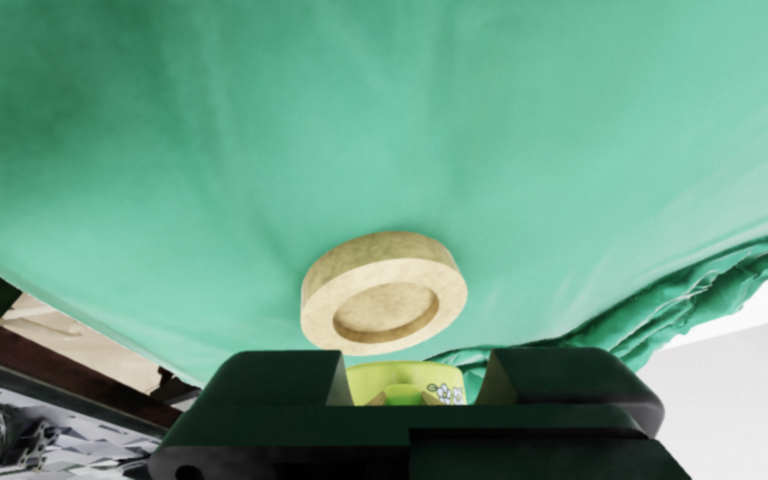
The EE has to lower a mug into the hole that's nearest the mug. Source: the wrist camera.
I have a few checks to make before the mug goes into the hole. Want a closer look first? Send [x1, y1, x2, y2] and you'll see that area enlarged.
[260, 220, 490, 450]
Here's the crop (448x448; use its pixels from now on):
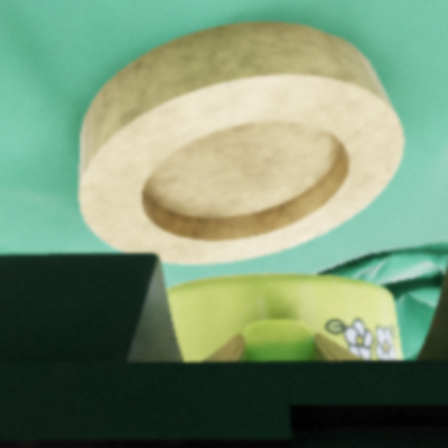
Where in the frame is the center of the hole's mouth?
[248, 188]
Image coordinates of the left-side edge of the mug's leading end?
[160, 298]
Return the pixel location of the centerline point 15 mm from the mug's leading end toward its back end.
[275, 343]
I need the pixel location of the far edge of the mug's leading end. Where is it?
[281, 313]
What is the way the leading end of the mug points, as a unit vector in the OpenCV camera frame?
[0.00, -0.83, 0.56]
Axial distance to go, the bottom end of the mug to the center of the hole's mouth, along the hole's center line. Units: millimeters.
47 mm
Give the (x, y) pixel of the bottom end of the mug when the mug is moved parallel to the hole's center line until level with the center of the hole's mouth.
[247, 182]
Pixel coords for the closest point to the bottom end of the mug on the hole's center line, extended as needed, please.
[274, 300]
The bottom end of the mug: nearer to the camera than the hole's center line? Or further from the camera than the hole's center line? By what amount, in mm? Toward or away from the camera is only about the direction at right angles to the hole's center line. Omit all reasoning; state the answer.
4 mm nearer
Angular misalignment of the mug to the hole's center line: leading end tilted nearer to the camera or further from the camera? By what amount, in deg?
11 deg nearer
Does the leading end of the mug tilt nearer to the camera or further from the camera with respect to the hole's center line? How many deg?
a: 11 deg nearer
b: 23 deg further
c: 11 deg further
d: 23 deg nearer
a
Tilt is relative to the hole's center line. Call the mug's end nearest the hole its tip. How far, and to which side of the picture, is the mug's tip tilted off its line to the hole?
12° to the right
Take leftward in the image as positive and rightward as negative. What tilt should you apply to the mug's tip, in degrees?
12°
